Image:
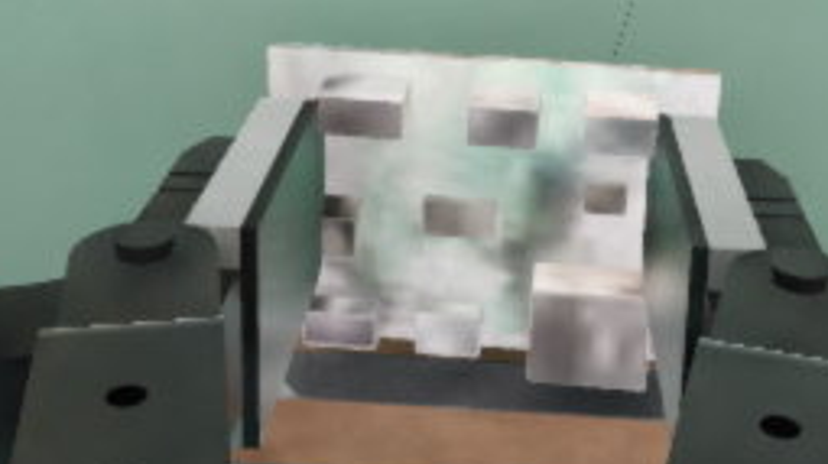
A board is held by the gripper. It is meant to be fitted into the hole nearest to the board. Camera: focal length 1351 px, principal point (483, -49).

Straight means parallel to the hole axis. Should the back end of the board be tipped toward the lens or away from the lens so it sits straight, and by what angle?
Away from the lens, 10.0°
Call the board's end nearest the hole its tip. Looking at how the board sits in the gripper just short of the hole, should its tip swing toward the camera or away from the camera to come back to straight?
Its tip should swing 10.0° toward the camera.
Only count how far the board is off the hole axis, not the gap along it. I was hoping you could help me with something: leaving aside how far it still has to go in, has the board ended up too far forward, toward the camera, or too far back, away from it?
back
